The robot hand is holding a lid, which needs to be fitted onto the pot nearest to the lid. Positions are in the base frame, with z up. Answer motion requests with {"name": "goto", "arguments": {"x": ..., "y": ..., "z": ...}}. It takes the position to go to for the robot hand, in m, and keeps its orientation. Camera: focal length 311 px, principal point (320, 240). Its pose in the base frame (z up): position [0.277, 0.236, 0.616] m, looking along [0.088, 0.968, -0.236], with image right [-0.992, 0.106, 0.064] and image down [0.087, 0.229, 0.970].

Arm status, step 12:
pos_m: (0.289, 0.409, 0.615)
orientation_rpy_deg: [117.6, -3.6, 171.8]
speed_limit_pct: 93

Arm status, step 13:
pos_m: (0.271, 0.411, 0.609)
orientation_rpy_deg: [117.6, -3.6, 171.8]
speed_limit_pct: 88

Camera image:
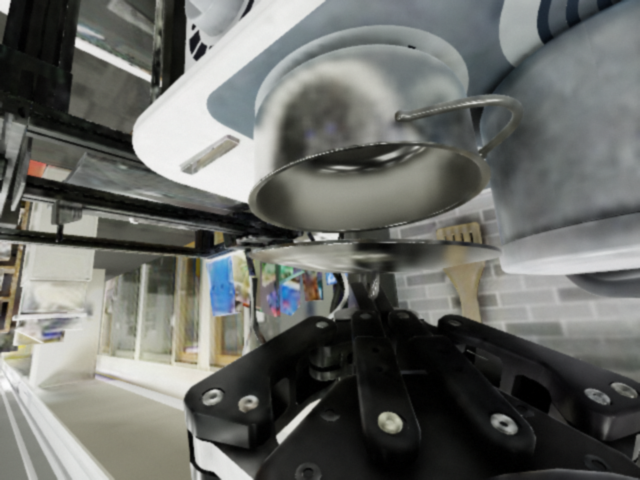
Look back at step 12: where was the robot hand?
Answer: (0.289, 0.409, 0.615)
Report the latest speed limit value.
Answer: 88%
